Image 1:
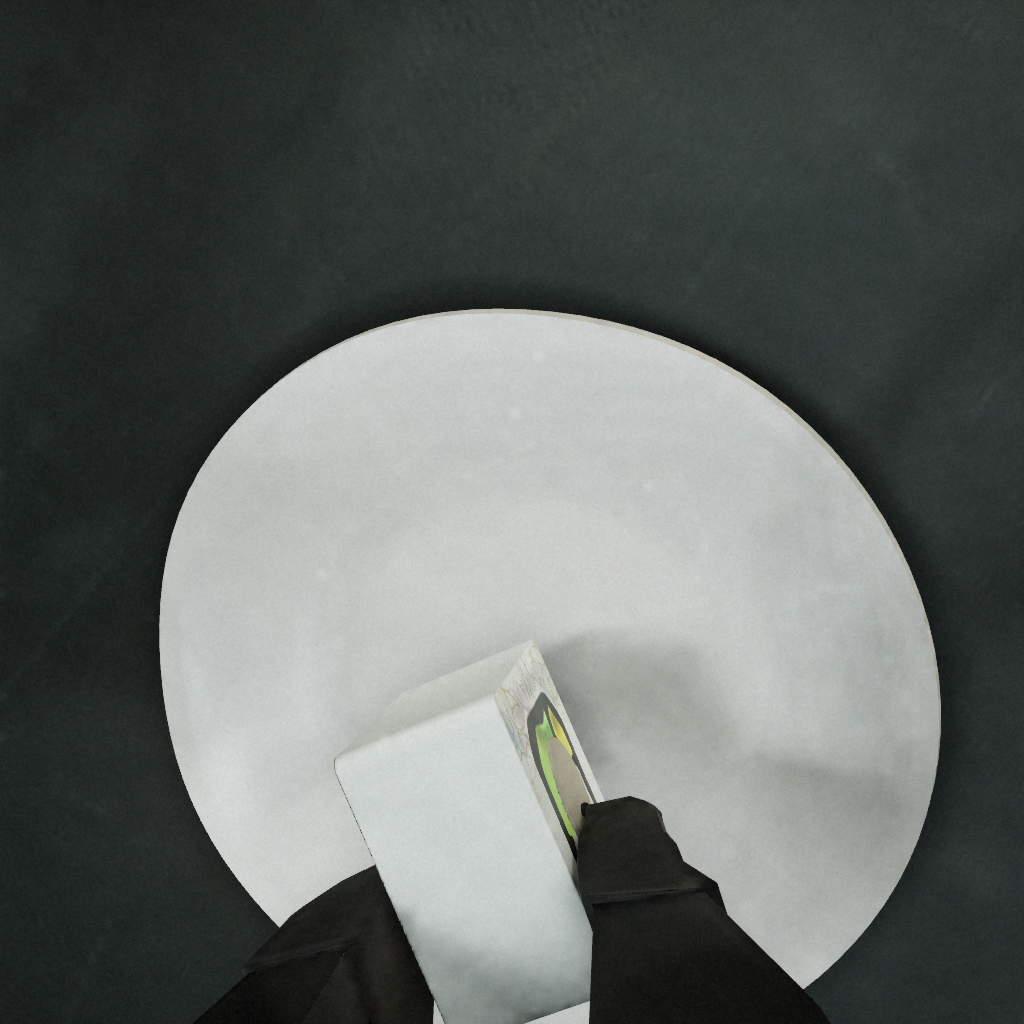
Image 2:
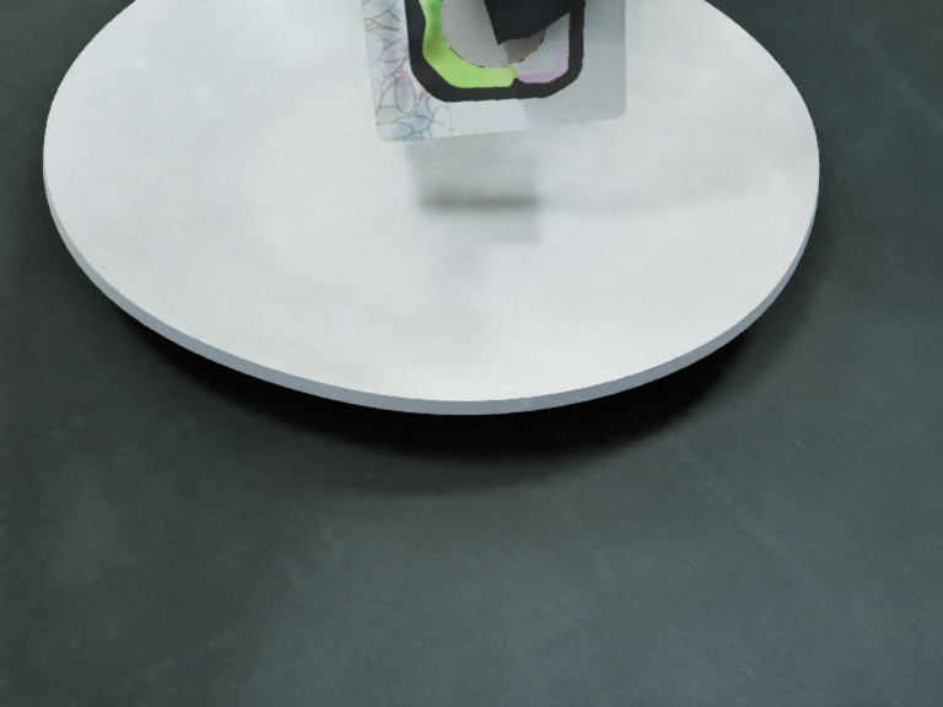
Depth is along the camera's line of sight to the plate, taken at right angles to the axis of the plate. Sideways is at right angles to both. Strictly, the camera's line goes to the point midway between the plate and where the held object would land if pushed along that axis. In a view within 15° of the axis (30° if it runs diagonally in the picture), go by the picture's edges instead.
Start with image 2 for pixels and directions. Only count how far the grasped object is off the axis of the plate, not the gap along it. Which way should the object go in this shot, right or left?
It should go left.
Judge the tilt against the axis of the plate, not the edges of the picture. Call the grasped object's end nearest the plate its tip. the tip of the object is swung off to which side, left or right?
right
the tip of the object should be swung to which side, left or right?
left
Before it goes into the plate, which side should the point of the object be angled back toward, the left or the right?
It should be angled back toward the left.
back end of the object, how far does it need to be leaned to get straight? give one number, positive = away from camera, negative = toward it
-8°
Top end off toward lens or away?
away
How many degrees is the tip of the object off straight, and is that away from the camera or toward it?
8°, toward the camera
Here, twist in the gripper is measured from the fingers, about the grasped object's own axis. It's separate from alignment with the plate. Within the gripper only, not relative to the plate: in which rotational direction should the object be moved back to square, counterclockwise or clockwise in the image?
Clockwise
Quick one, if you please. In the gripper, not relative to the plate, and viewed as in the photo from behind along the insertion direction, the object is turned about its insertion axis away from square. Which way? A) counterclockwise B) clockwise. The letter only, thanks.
A
